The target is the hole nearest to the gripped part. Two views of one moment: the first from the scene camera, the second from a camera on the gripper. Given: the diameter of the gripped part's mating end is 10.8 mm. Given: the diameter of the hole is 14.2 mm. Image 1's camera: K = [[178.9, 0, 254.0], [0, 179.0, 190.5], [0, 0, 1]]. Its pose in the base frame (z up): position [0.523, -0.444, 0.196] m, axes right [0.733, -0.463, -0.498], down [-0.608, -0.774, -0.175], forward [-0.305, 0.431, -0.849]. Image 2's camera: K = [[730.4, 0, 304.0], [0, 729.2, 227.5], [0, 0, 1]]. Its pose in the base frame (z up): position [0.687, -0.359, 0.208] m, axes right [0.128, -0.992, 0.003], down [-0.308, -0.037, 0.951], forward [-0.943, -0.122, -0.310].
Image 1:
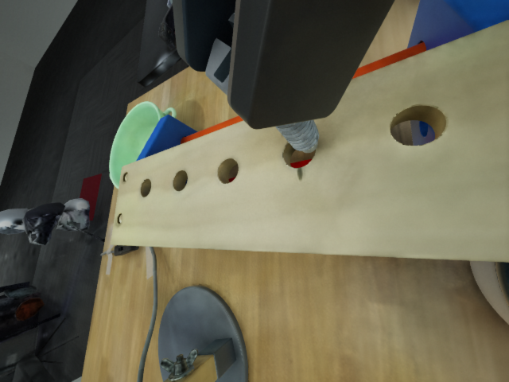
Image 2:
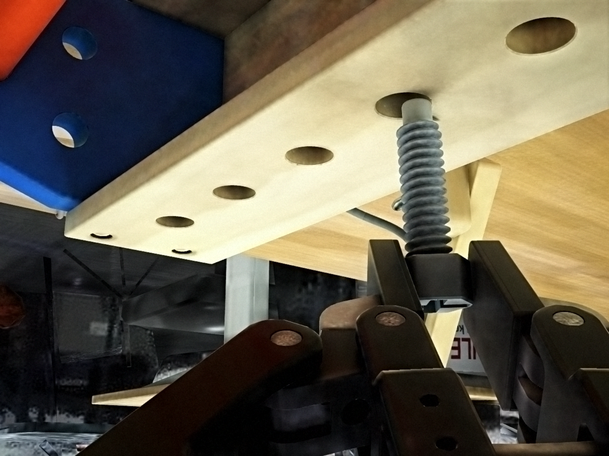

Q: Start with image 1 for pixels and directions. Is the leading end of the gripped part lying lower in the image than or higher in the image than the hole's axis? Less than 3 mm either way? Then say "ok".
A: ok
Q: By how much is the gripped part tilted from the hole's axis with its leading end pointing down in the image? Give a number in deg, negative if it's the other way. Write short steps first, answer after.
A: Leading end at (309, 145)
10 mm back along its center line: (303, 135)
If it were straight, that would be at (302, 134)
The difference has a component of 0.8 px down in the image
At about 2.43 px/mm, that's 0.8 / 2.43 = 0.3 mm
Its back end leans asin(0.3 / 10) = 2° that way, so its leading end points up in the image
=> -2
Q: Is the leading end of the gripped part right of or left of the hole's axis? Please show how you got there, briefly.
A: Leading end at (309, 145), hole at (298, 152)
Gap along the axis ≈ 1.9 mm
Pushed straight in, it lands at (310, 147)
Its miss has a component of 12.4 px right
Scale that way ≈ 2.32 px/mm
Offset = 12.4 / 2.32 = 5.3 mm
=> right
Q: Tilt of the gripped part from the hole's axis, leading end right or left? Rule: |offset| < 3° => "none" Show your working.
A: Leading end at (309, 145)
10 mm back along its center line: (303, 135)
If it were straight, that would be at (302, 134)
The difference has a component of 0.2 px right
At about 2.72 px/mm, that's 0.2 / 2.72 = 0.1 mm
Its back end leans asin(0.1 / 10) = 1° that way, so its leading end points left
=> none
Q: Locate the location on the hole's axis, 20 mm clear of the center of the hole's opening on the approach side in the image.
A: (281, 131)
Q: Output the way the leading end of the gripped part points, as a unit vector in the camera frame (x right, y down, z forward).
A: [0.49, 0.14, 0.86]
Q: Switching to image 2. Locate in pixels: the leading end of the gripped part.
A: (416, 104)
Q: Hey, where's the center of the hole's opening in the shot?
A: (403, 106)
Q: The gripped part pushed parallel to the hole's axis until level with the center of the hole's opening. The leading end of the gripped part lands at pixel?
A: (415, 97)
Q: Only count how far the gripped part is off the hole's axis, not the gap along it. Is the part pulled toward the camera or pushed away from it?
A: pulled
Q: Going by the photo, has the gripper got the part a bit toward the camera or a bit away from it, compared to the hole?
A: A bit toward the camera, 4.5 mm.
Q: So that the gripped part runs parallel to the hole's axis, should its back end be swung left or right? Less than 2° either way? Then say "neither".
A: neither
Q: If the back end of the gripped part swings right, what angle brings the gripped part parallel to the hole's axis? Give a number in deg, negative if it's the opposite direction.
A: -1
